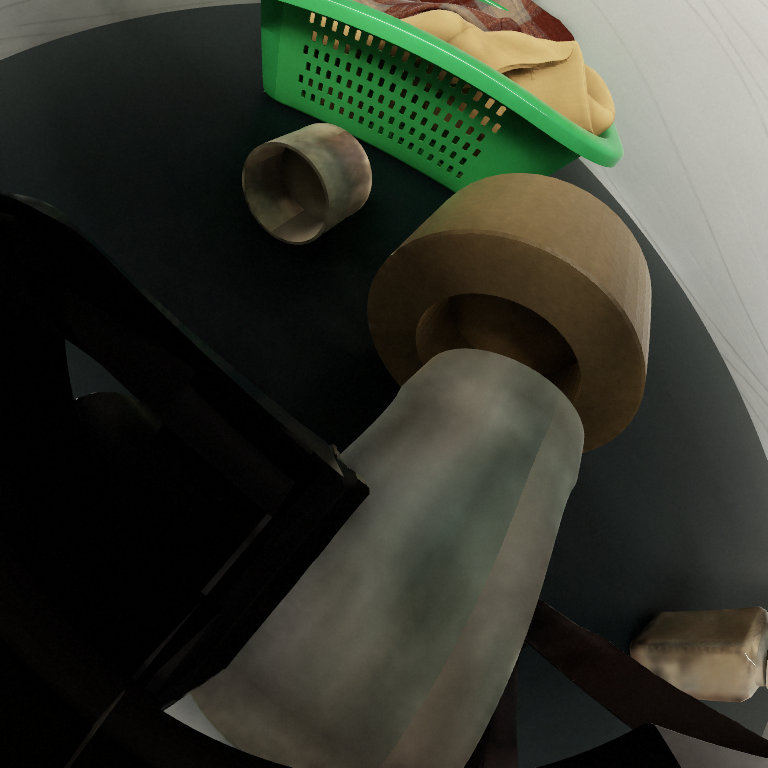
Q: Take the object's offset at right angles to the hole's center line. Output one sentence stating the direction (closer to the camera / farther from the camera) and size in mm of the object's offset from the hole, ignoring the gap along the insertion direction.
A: The object is 6.2 mm closer to the camera.
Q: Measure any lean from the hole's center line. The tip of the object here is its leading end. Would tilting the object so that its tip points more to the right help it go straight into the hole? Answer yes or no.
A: no
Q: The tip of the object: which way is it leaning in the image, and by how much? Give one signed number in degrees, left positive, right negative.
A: -3°
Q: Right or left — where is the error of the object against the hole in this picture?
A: Right
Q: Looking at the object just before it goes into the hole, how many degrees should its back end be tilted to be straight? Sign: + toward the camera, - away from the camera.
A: +4°
